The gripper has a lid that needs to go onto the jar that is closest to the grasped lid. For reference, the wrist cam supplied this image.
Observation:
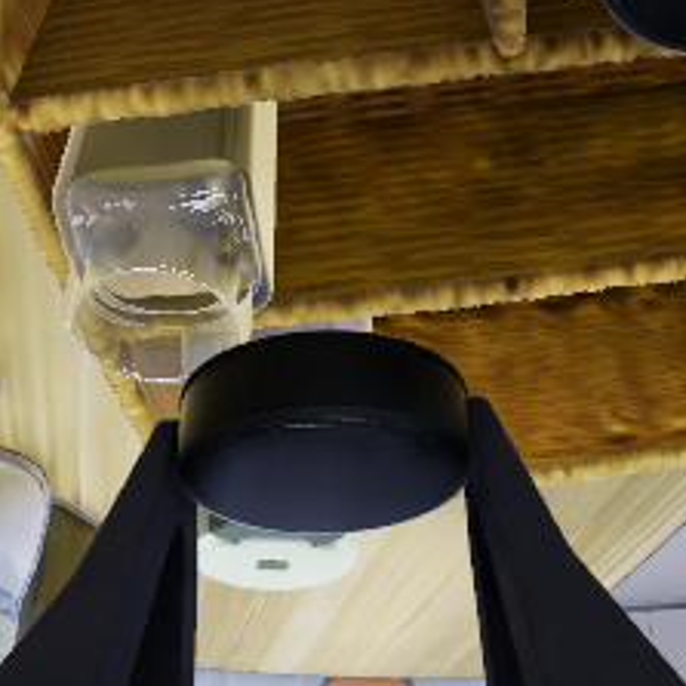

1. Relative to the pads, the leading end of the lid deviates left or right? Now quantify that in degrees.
1 degree right
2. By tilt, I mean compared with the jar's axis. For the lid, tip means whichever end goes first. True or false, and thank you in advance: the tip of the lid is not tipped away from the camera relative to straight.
True
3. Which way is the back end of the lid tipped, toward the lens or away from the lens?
Away from the lens
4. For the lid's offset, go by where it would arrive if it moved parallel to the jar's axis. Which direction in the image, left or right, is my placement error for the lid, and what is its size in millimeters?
Right, 29.6 mm
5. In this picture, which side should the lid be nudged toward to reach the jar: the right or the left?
It should be nudged toward the left.
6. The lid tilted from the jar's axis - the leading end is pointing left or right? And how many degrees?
0 degrees
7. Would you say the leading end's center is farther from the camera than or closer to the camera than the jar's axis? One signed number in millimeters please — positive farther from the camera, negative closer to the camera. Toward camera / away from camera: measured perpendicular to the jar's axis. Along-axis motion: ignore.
-24.5
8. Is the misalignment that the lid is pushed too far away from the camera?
No
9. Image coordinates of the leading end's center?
(323, 406)
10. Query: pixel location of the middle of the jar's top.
(154, 330)
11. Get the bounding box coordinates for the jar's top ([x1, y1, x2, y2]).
[59, 264, 251, 385]
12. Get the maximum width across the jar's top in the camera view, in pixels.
192
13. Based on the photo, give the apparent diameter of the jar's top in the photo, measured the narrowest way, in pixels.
118
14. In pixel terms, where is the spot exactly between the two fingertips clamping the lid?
(323, 428)
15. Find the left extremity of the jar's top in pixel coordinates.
(59, 322)
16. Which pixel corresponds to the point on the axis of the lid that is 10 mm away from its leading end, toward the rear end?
(324, 466)
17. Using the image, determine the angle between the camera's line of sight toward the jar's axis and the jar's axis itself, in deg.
52
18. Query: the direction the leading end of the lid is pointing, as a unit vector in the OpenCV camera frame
[0.03, -0.73, 0.68]
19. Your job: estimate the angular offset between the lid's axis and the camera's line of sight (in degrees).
62
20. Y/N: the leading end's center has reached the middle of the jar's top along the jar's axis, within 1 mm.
no
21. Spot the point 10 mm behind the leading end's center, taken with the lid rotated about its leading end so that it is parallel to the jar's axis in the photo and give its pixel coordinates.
(325, 463)
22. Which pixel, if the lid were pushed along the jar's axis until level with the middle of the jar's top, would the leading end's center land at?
(319, 253)
